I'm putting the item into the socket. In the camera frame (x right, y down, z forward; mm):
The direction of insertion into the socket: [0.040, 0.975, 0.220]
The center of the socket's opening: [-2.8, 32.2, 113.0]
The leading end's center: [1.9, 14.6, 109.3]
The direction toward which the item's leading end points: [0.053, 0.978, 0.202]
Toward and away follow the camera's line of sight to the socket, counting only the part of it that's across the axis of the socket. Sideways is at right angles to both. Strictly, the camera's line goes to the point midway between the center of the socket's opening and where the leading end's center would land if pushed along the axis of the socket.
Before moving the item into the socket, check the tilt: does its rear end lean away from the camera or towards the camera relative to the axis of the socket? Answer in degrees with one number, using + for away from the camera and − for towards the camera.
1
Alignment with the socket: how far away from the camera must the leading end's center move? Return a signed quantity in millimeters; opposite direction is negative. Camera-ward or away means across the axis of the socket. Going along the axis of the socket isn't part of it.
-0.1
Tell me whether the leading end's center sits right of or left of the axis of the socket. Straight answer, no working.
Right
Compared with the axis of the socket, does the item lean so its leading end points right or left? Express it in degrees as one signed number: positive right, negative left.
1
